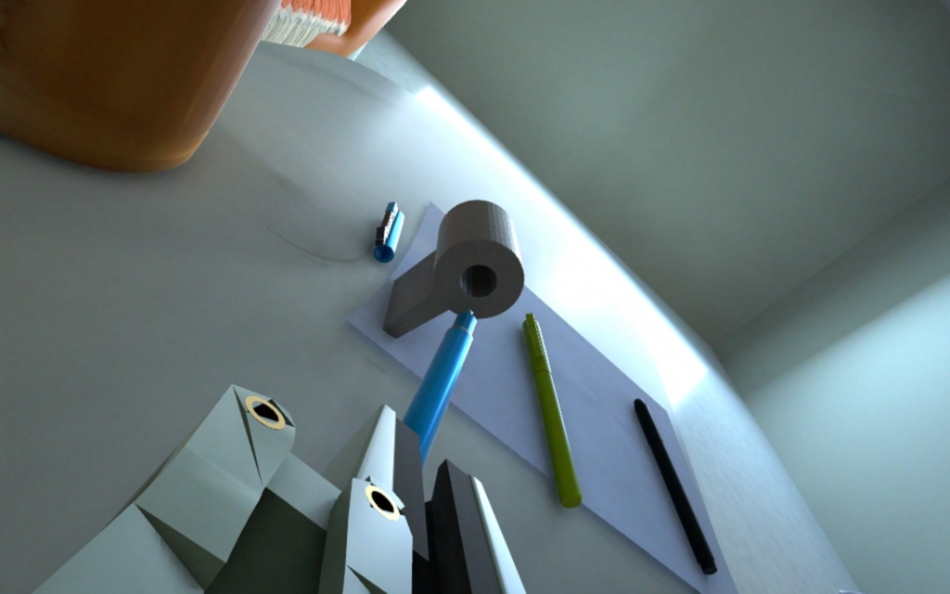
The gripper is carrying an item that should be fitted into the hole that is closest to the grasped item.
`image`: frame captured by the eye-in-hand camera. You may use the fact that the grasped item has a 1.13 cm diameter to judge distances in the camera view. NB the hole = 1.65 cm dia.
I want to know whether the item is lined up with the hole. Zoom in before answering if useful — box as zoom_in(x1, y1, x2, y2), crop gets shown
zoom_in(380, 240, 540, 400)
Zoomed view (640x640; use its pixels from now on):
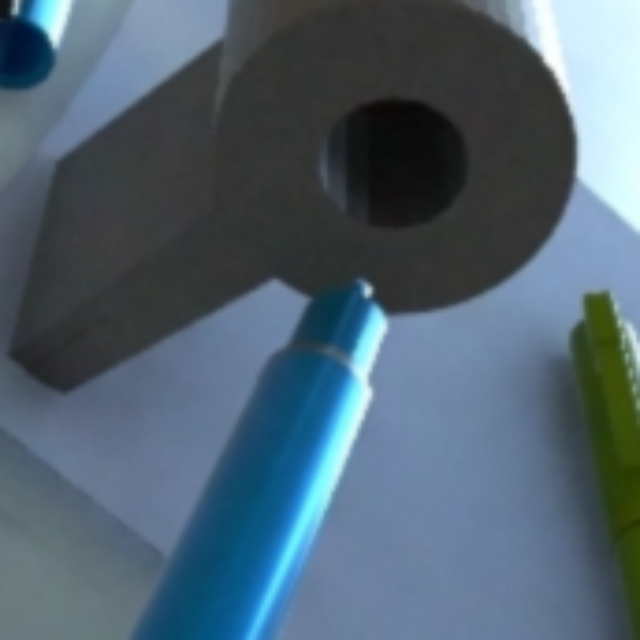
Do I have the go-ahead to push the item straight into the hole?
Not yet. Tilt the item's tail end 12° right and 6° farther from the camera, pivoting on its leading end. Shift the item 3.9 mm right and 8.9 mm closer to the camera. Then push it straight in.
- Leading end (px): (361, 287)
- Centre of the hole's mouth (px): (394, 164)
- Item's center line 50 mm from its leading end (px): (247, 544)
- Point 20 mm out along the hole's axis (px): (398, 260)
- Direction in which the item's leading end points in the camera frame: [0.19, -0.42, 0.89]
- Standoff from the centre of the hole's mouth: 11.2 mm
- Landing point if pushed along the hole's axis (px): (361, 233)
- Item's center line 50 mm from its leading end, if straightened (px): (364, 597)
